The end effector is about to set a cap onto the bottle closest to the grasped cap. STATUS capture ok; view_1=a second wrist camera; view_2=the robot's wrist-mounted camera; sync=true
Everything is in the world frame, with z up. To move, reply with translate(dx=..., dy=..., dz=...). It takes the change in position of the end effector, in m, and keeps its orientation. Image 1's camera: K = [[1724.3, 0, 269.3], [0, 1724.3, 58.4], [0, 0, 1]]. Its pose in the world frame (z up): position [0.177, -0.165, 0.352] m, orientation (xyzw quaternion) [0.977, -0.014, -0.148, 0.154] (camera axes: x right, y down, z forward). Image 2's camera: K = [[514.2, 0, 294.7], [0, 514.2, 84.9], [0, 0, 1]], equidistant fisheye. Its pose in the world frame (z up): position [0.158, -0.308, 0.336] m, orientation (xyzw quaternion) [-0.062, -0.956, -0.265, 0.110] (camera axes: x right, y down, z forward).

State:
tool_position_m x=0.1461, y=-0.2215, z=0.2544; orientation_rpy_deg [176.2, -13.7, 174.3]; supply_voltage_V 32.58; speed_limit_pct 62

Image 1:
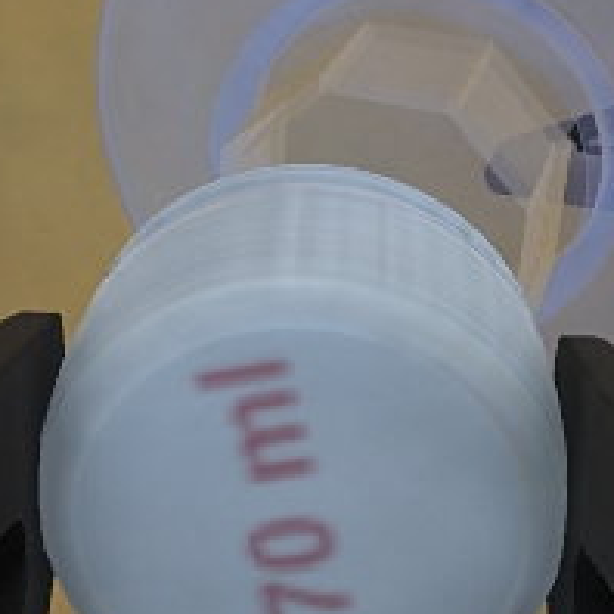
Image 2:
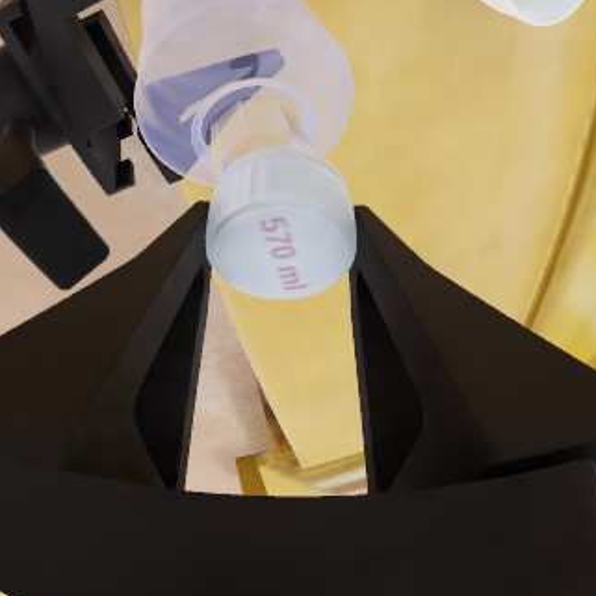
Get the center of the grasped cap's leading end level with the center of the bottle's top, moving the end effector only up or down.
translate(dx=0.0000, dy=0.0000, dz=-0.0155)

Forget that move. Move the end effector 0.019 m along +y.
translate(dx=0.0000, dy=0.0190, dz=0.0000)
